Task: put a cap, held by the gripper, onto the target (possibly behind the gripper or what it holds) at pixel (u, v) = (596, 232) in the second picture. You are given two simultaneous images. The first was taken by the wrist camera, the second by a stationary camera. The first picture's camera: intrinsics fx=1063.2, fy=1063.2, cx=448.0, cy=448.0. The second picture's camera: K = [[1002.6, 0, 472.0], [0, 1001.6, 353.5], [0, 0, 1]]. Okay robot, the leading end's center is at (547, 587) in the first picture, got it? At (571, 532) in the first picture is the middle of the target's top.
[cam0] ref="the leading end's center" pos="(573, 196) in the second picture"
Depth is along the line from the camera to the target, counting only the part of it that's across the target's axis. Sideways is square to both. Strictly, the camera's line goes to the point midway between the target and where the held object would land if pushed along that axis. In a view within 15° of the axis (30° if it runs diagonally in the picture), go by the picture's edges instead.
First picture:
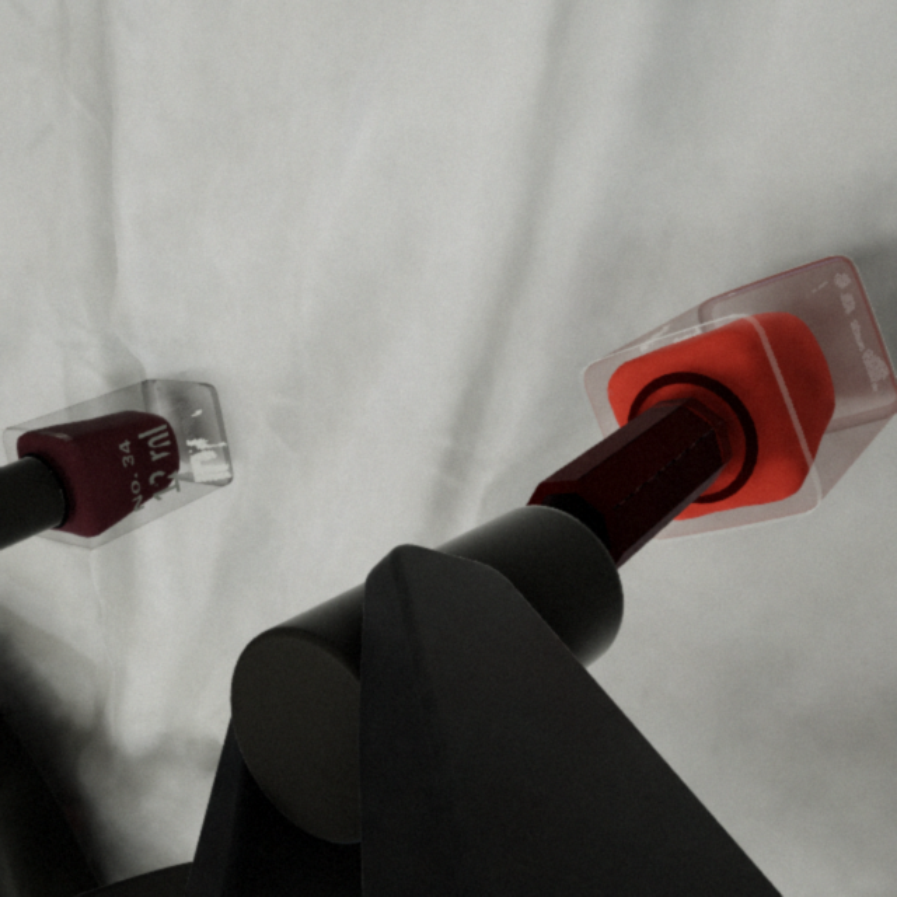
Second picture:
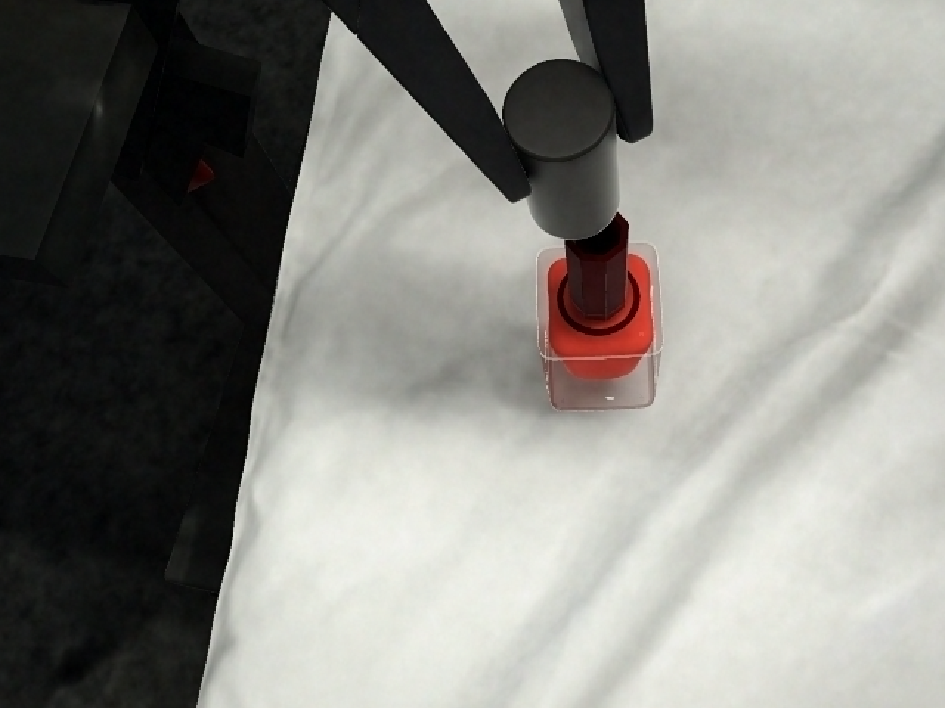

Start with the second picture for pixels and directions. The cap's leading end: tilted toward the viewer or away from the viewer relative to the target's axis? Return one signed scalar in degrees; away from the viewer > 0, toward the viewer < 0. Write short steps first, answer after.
If it were straight, the cap would be seen about 28° from end-on
It's seen about 23° from end-on
Its rear end leans 28 - 23 = 5° toward the viewer, so its leading end points away from the viewer
Answer: 5

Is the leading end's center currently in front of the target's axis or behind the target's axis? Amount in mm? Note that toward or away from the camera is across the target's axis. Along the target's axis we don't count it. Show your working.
The second picture: leading end at (573, 196), target at (596, 232)
The first picture: leading end at (547, 587), target at (571, 532)
Let g be the gap along the axis, d the offset away from the second picture's camera, and s the offset to the right in the second picture
s ≈ -3.9 mm
In the second picture it looks 6.6 mm out along the axis: 0.44 g + 0.9 d + 0.02 s = 6.6
In the first picture it looks 5.1 mm out along the axis: 0.62 g + 0.28 d + 0.73 s = 5.1
Solving: g = 12.1 mm, d = 1.5 mm
Answer: behind, 1.5 mm

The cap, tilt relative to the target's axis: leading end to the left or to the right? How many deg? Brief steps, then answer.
Leading end at (573, 196)
30 mm back along its center line: (559, 122)
If it were straight, that would be at (567, 103)
The difference has a component of 7.9 px to the left
At about 6.56 px/mm, that's 7.9 / 6.56 = 1.2 mm
Its rear end leans asin(1.2 / 30) = 2° that way, so its leading end points to the right
Answer: right, 2°
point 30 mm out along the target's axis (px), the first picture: (404, 663)
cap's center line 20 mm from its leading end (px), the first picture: (426, 663)
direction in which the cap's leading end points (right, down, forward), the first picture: [0.58, -0.22, 0.78]
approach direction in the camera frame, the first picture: [0.58, -0.32, 0.75]
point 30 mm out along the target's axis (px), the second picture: (594, 151)
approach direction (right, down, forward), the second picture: [0.13, 0.33, 0.93]
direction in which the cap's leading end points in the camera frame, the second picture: [0.17, 0.23, 0.96]
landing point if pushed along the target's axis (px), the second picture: (575, 227)
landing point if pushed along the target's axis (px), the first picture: (605, 539)

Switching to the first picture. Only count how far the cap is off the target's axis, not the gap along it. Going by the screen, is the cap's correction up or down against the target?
The correction is up on the screen.

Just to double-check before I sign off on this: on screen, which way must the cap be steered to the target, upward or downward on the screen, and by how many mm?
Upward, 2.8 mm
